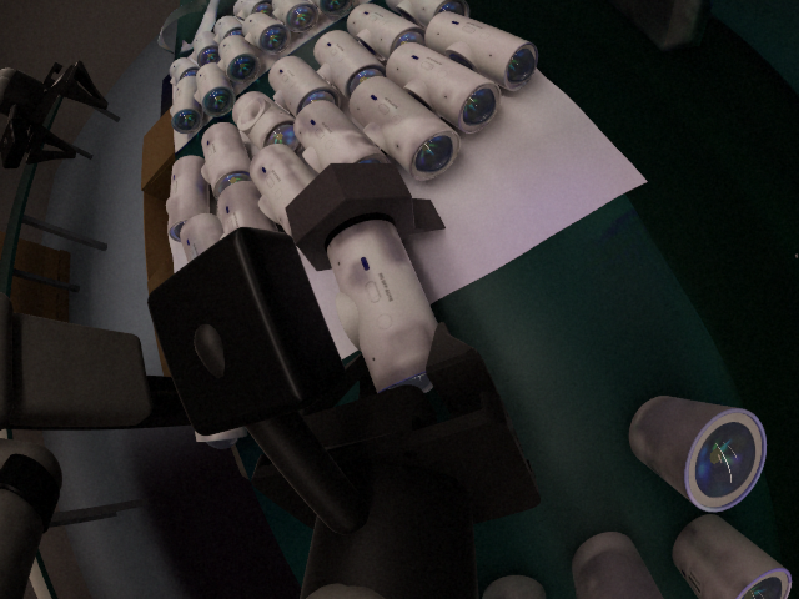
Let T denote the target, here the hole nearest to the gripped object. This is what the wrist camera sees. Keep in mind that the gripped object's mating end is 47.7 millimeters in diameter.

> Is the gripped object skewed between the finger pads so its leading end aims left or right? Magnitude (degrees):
Left, 4°

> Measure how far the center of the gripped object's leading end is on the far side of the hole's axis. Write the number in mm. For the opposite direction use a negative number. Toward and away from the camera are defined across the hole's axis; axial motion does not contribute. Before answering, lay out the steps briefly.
Leading end at [361, 240], hole at [360, 236]
Gap along the axis ≈ 0.8 mm
Pushed straight in, it lands at [360, 239]
Its miss has a component of 3.2 px away from the camera
Scale that way ≈ 0.76 px/mm
Offset = 3.2 / 0.76 = 4.2 mm
=> +4.2

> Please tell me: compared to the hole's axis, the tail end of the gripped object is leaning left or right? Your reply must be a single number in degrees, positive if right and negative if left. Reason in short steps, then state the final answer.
Leading end at [361, 240]
50 mm back along its center line: [388, 308]
If it were straight, that would be at [389, 308]
The difference has a component of 1.0 px left
At about 1.66 px/mm, that's 1.0 / 1.66 = 0.6 mm
Its tail end leans asin(0.6 / 50) = 1° that way, so its leading end points right
=> -1

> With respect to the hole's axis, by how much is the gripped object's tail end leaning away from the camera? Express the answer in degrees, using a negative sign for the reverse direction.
+1

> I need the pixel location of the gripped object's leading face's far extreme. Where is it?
[367, 255]

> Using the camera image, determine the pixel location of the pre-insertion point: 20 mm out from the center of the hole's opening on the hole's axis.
[370, 262]

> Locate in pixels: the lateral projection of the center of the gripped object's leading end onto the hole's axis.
[360, 237]
